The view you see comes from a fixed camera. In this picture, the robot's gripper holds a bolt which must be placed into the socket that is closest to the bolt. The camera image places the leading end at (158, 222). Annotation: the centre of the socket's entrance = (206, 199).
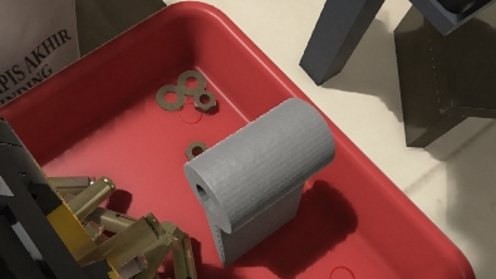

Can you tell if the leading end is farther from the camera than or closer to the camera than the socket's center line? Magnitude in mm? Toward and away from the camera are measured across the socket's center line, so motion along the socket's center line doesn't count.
Hard to tell from this view: probably between 0 mm and 11 mm farther. A closer look or another angle would help.
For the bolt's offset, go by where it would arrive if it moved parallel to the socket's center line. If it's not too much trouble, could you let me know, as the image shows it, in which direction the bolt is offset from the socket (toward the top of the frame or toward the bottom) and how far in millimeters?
Toward the top of the frame, 3 mm
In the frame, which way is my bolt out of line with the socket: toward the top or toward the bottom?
top
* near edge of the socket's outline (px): (210, 197)
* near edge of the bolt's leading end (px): (159, 221)
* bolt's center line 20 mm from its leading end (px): (115, 252)
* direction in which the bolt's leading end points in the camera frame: [0.80, -0.57, 0.21]
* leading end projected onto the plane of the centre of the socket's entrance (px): (201, 194)
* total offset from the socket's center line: 5 mm
